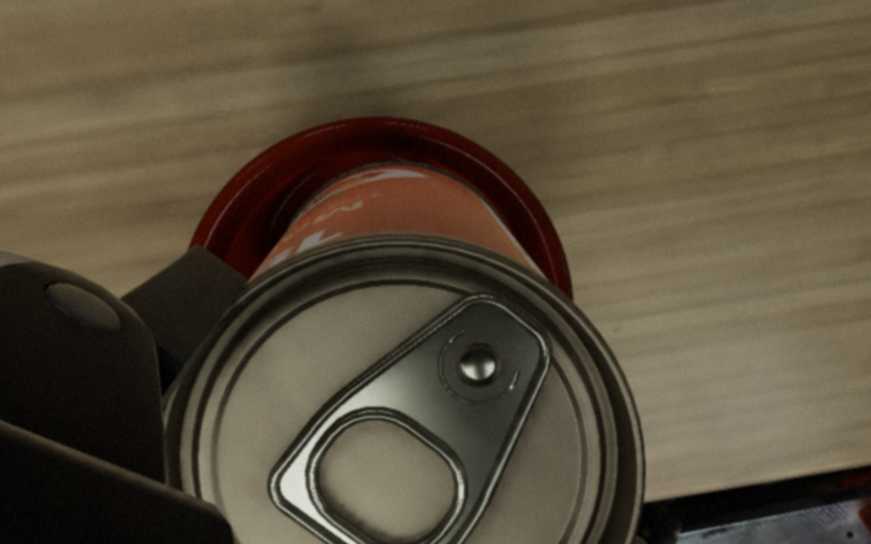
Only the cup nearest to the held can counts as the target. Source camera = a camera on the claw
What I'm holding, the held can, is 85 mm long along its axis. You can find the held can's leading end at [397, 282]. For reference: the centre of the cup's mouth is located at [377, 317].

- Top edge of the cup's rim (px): [377, 135]
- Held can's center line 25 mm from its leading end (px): [397, 315]
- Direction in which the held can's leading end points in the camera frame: [0.00, -0.09, 1.00]
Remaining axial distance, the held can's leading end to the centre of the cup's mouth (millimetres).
Unclear when looking along the axis: about 0 to 12 mm. A side view would settle it.
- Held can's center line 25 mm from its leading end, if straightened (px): [403, 308]
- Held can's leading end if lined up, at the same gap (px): [377, 326]
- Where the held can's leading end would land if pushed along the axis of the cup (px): [396, 275]
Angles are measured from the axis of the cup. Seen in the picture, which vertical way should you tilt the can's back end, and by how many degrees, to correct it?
Up, 3°
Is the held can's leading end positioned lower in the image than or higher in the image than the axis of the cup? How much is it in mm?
9.6 mm higher
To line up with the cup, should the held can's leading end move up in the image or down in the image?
Down
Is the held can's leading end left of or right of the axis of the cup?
Right
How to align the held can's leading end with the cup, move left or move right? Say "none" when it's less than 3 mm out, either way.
Left
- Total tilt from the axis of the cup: 4 degrees
